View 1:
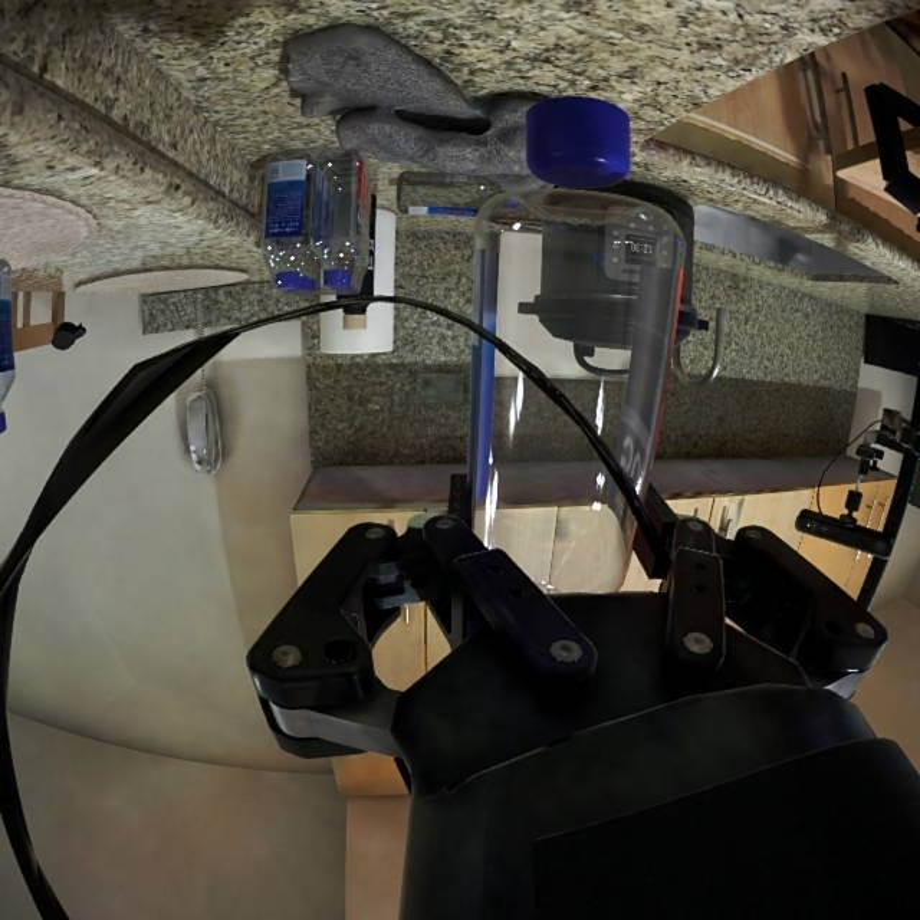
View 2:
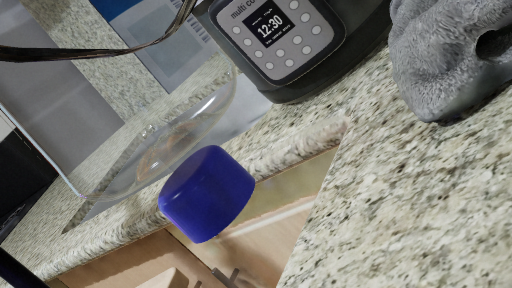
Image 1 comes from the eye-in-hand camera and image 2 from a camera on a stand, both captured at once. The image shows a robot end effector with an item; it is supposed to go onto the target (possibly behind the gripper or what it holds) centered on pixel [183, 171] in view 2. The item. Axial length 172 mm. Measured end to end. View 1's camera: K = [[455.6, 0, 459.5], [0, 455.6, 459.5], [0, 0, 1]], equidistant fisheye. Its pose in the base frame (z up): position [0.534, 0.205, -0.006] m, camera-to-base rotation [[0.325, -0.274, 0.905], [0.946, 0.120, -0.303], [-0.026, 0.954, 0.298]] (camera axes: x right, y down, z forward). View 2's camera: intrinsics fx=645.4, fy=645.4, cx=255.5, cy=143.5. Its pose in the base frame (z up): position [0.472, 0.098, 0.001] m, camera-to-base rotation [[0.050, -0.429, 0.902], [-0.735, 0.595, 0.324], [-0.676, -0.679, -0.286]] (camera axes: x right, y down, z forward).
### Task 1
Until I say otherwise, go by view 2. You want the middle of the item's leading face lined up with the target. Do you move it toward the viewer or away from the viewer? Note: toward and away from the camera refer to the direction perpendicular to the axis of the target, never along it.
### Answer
toward

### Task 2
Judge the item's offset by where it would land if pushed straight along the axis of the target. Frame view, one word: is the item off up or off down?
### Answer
up

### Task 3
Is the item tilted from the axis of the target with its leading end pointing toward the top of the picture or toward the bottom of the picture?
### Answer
down

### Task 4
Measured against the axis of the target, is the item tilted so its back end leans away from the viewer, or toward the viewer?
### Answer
away
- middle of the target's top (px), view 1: (578, 177)
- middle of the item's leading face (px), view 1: (578, 200)
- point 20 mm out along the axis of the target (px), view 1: (577, 240)
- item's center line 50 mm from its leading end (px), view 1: (568, 354)
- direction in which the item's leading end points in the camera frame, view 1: [0.02, -0.90, -0.43]
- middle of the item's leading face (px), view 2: (177, 150)
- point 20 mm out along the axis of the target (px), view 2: (141, 132)
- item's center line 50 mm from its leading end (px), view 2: (82, 39)
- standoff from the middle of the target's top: 5.2 mm
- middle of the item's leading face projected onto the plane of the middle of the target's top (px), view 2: (188, 159)
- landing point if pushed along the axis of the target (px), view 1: (578, 185)
